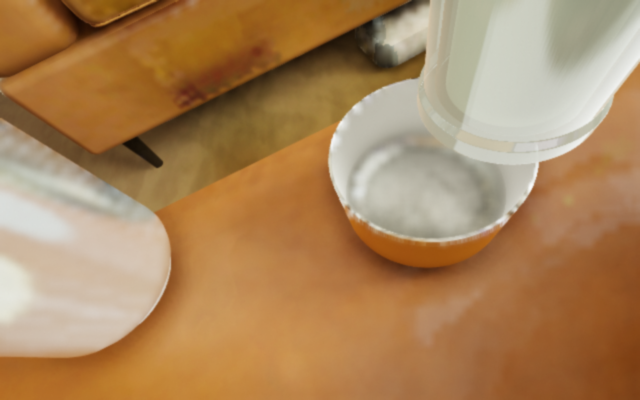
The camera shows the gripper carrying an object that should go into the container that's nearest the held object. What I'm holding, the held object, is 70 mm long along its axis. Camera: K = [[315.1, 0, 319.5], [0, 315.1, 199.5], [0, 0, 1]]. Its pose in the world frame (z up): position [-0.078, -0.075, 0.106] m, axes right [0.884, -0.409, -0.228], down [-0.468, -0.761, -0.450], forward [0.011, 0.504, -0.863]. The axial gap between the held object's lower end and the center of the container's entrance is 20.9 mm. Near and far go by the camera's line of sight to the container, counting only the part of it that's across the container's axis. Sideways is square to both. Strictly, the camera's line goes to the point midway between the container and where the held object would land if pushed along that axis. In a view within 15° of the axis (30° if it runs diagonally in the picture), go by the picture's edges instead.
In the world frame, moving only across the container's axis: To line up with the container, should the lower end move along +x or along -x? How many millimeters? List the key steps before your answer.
Move right ≈ -13.9 mm, along [0.70, -0.71, 0.00]
Move to the far side ≈ -0.1 mm, along [0.71, 0.70, 0.00]
x: -13.9 × 0.7 + -0.1 × 0.71 = -9.8 mm
=> -x, 9.8 mm

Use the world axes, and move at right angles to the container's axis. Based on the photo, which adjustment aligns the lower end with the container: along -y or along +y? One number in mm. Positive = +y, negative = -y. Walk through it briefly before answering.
Move right ≈ -13.9 mm, along [0.70, -0.71, 0.00]
Move to the far side ≈ -0.1 mm, along [0.71, 0.70, 0.00]
y: -13.9 × -0.71 + -0.1 × 0.7 = 9.8 mm
=> 9.8

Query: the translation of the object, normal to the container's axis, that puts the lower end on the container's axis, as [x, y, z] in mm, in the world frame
[-9.9, 9.8, 0.0]

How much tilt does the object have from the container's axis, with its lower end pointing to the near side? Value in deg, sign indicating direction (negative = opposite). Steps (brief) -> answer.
If it were straight, the object would be seen about 45° from end-on
It's seen about 46° from end-on
Its tail end leans 46 - 45 = 1° to the far side, so its lower end points to the near side
=> 1

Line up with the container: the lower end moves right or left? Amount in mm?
left, 13.9 mm

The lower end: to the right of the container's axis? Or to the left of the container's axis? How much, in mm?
right, 13.9 mm

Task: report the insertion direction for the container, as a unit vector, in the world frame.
[0.00, 0.00, -1.00]

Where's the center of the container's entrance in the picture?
[425, 148]

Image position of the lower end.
[502, 97]

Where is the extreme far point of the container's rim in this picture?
[443, 78]

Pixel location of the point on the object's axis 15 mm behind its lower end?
[528, 28]

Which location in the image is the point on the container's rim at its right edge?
[535, 164]

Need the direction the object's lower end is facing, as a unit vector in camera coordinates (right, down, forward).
[0.22, 0.46, 0.86]

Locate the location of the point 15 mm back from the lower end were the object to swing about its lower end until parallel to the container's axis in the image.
[527, 29]

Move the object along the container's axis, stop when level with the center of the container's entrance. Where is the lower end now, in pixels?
[480, 155]
